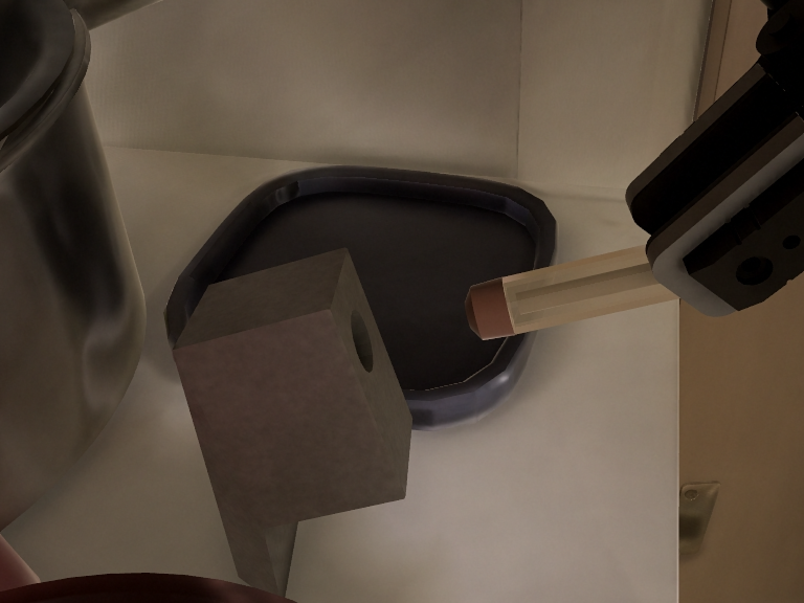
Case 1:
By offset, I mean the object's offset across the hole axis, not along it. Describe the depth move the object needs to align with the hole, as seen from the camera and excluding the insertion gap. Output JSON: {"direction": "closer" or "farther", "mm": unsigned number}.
{"direction": "farther", "mm": 3.2}

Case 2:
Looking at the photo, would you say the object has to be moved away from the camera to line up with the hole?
Yes

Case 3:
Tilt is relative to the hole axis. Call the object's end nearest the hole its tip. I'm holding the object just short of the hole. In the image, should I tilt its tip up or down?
Down

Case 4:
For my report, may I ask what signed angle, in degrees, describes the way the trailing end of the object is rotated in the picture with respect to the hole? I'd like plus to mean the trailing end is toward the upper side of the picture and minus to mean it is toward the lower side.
-2°

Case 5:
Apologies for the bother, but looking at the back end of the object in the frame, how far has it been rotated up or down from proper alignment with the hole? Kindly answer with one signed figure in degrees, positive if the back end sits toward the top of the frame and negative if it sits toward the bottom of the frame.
-2°
